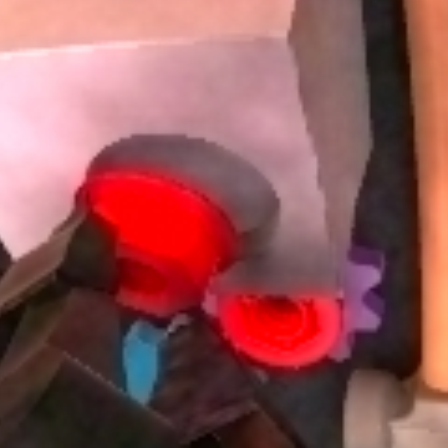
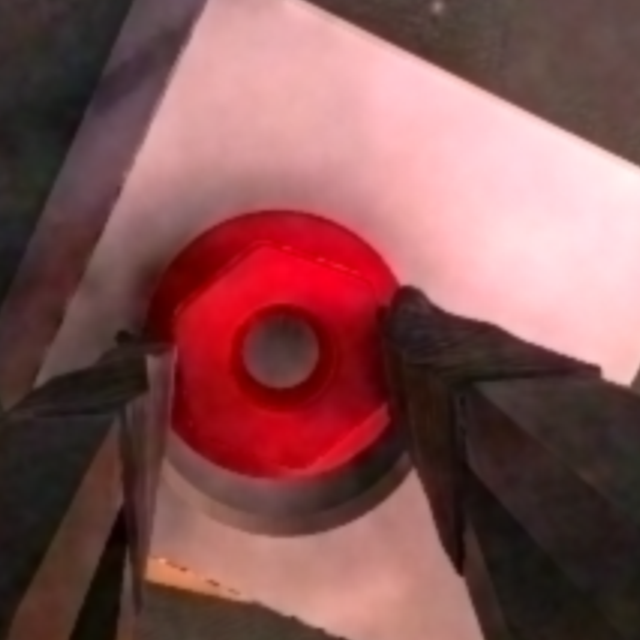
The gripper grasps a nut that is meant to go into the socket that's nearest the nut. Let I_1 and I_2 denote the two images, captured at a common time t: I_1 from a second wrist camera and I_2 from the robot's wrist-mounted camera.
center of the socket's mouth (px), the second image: [286, 395]
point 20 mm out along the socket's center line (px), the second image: [293, 439]
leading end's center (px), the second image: [278, 345]
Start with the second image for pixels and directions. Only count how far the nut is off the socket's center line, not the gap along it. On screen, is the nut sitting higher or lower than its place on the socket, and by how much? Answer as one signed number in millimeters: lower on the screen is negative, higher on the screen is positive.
+7.1 mm
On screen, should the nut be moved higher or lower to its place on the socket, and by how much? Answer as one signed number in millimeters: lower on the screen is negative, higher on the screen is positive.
-7.1 mm
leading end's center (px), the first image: [156, 224]
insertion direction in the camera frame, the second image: [-0.03, -0.21, 0.98]
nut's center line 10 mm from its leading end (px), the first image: [141, 266]
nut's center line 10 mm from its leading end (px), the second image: [281, 354]
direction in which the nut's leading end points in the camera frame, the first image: [0.32, -0.82, 0.48]
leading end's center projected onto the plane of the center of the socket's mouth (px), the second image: [277, 342]
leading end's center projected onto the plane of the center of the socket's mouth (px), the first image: [158, 218]
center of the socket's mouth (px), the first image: [181, 204]
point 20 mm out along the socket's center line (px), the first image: [158, 289]
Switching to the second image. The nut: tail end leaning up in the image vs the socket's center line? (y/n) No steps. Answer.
yes
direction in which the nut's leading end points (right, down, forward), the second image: [-0.03, -0.11, 0.99]
